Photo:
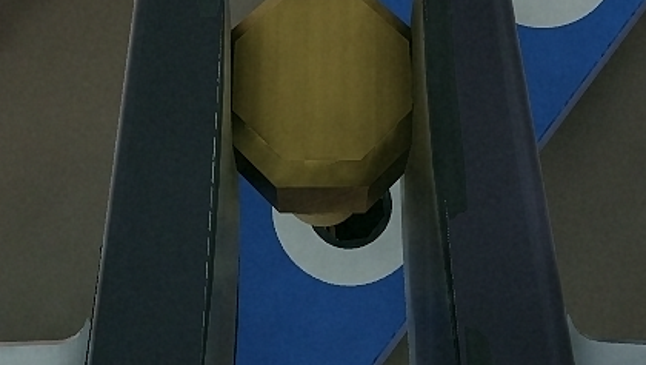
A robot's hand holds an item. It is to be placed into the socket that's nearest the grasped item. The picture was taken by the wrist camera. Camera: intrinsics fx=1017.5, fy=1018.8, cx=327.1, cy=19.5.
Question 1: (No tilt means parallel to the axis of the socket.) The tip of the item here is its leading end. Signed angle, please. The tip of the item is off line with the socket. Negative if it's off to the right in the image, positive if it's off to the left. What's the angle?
7°

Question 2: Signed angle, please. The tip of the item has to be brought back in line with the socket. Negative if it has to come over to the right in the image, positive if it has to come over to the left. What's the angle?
-7°

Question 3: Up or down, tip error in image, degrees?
Down 8°

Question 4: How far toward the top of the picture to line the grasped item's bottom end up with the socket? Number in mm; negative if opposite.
3.0

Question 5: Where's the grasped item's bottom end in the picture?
(322, 192)

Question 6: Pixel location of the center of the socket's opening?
(348, 204)

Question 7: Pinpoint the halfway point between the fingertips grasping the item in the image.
(320, 48)

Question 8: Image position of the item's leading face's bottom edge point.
(322, 229)

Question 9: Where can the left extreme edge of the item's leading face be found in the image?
(285, 191)

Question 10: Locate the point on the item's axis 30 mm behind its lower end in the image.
(322, 79)

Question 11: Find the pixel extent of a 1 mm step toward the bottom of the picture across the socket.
7.5

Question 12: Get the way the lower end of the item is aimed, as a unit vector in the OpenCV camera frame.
[0.00, 0.43, 0.90]

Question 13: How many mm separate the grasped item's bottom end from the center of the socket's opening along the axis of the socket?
Hard to tell when looking along the axis: about 33 to 48 mm. A look from the side would help.

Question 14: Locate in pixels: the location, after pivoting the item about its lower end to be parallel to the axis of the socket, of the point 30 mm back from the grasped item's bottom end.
(270, 137)

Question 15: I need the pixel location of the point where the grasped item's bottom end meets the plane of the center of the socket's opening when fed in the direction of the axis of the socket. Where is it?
(355, 227)
